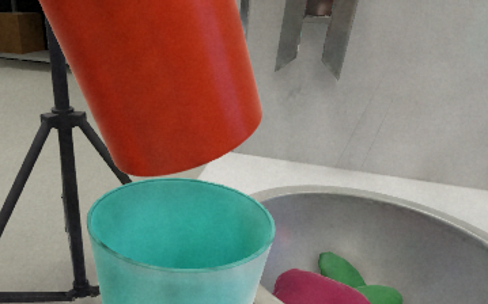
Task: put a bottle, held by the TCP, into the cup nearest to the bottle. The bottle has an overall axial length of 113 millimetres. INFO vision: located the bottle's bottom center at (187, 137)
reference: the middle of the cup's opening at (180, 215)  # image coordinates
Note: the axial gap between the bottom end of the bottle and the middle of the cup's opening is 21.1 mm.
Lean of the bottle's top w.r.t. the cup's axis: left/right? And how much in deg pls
21° left

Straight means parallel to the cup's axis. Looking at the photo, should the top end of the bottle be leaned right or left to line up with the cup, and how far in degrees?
Right, 21°

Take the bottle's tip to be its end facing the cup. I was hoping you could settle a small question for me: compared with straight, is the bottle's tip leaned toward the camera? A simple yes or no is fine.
No
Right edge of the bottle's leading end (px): (263, 114)
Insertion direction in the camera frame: [-0.04, 0.87, 0.49]
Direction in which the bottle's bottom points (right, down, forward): [0.33, 0.79, 0.52]
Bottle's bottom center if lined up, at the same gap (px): (185, 136)
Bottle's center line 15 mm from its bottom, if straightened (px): (191, 70)
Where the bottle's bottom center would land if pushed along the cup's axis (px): (182, 216)
